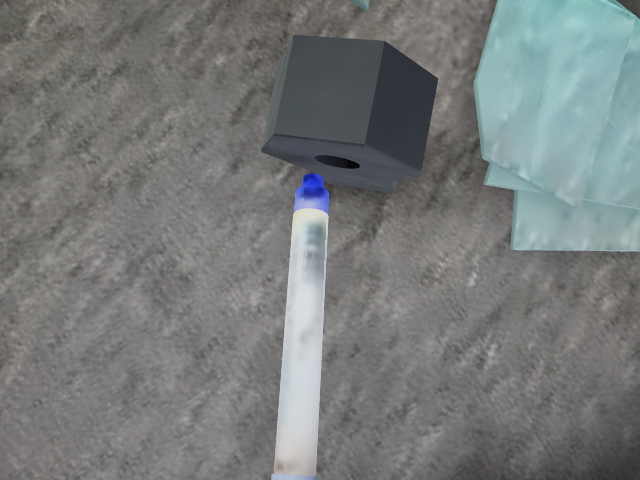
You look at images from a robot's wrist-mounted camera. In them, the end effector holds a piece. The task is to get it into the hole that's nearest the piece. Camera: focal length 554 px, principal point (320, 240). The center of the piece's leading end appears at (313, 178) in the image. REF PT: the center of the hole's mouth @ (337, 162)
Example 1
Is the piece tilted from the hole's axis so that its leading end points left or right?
left
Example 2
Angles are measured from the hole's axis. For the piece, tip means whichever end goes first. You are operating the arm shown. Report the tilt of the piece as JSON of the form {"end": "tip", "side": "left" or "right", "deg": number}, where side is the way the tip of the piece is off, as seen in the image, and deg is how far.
{"end": "tip", "side": "left", "deg": 7}
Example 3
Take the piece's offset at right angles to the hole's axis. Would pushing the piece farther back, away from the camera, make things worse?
Yes
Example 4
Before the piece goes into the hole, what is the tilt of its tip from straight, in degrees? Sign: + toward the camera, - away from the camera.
-19°
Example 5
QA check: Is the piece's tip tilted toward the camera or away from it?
The tip is tilted 19° away from the camera.
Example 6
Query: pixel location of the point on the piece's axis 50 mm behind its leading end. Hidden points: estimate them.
(303, 333)
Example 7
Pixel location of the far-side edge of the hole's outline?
(335, 166)
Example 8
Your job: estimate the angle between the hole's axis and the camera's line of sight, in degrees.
78°
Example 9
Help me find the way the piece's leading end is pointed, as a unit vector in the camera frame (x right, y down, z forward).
[0.05, -0.92, 0.38]
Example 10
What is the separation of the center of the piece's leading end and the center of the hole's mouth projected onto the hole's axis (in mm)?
6.1 mm
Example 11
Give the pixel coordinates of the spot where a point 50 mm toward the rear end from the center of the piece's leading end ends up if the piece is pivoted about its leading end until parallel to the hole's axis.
(282, 333)
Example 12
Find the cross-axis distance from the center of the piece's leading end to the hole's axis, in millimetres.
7.1 mm
